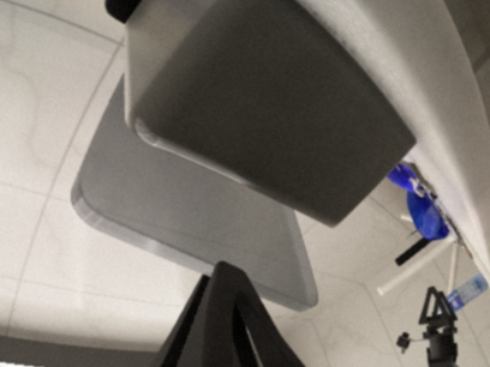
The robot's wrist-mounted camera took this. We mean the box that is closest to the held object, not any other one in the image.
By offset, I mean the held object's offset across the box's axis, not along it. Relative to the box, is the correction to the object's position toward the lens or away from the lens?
Away from the lens
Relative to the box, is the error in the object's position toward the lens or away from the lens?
Toward the lens
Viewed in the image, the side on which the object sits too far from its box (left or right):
Right
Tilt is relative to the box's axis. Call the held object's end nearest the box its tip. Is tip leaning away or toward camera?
toward
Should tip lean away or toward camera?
away
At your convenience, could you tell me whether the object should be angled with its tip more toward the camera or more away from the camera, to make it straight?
Away
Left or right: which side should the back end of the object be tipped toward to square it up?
Right
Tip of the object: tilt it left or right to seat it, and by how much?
Left by 4°
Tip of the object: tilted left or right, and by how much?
Right by 4°
